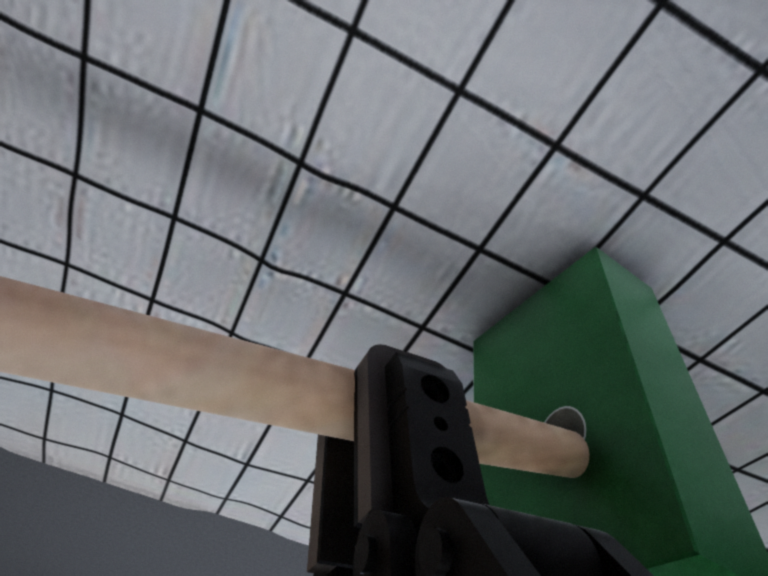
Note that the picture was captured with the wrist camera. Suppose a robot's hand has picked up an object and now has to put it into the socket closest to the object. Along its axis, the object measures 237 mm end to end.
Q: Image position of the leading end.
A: [574, 454]
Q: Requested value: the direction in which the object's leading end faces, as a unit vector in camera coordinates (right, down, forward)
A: [0.88, 0.30, 0.37]
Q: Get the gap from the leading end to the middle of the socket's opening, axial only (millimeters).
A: 2.8 mm
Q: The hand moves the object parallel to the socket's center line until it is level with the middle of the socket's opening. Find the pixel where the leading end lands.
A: [581, 458]
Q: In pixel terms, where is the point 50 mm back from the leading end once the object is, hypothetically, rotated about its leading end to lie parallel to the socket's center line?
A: [430, 373]
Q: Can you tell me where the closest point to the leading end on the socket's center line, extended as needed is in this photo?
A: [554, 431]
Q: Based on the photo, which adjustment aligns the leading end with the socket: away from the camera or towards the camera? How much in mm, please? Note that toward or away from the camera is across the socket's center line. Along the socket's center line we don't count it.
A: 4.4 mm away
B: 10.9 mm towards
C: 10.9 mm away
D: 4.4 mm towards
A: C
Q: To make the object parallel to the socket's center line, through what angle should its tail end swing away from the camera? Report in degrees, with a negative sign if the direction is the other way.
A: 5
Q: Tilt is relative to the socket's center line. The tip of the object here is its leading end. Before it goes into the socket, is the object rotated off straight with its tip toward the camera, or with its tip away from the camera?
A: It's rotated with its tip away from the camera.
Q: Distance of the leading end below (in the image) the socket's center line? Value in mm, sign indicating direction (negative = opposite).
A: 3.1
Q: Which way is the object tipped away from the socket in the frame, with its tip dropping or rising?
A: rising
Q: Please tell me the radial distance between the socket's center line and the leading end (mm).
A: 11.4 mm
